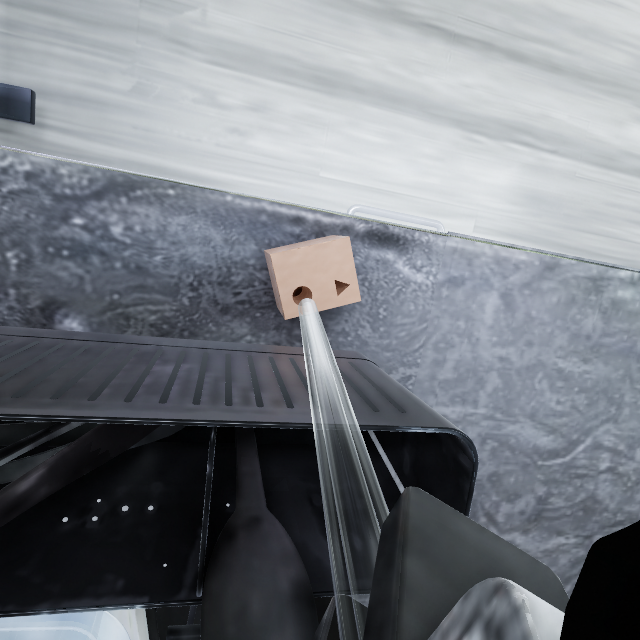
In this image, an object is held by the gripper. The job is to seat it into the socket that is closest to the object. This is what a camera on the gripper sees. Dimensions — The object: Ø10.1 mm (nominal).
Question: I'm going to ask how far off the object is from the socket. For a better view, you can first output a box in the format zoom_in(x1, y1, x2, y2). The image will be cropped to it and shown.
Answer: zoom_in(250, 250, 350, 350)
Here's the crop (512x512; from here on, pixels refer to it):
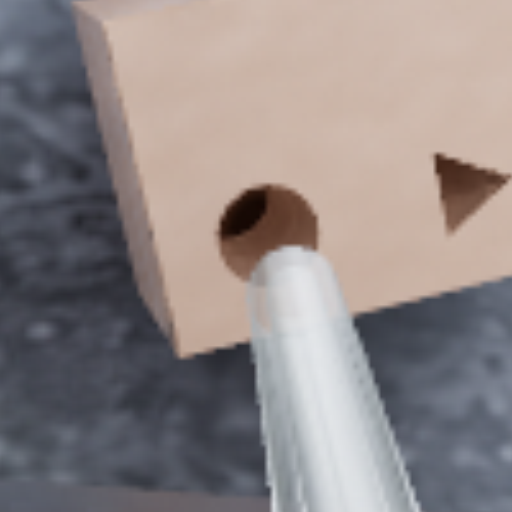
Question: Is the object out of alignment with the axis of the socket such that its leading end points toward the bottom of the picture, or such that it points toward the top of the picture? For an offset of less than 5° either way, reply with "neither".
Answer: neither
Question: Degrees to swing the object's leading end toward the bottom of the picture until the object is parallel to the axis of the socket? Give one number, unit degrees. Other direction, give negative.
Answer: 0
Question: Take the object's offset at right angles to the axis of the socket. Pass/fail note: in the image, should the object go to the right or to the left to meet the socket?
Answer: To the left
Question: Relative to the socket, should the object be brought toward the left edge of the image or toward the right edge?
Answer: It should be brought toward the left edge.
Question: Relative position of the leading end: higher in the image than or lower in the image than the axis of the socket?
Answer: Lower
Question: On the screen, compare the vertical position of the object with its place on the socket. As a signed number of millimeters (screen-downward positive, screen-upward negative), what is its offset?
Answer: +6 mm
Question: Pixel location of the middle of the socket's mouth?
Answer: (268, 236)
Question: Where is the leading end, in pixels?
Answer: (293, 293)
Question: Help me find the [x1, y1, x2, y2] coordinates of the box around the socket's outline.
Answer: [217, 184, 319, 286]
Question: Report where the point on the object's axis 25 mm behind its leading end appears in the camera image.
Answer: (304, 341)
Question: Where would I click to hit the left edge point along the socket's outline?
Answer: (217, 237)
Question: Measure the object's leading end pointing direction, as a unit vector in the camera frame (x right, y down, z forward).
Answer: [-0.07, -0.22, 0.97]
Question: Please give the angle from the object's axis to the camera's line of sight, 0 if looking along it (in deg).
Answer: 11
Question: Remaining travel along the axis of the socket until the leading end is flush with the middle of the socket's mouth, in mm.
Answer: Hard to tell when looking along the axis: probably 0 to 7 mm. A side view would settle it.
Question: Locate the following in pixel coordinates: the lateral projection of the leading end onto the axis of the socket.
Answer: (273, 240)
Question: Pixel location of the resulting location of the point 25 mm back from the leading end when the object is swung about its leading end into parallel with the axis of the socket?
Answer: (338, 338)
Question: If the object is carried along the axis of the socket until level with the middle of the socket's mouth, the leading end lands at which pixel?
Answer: (288, 288)
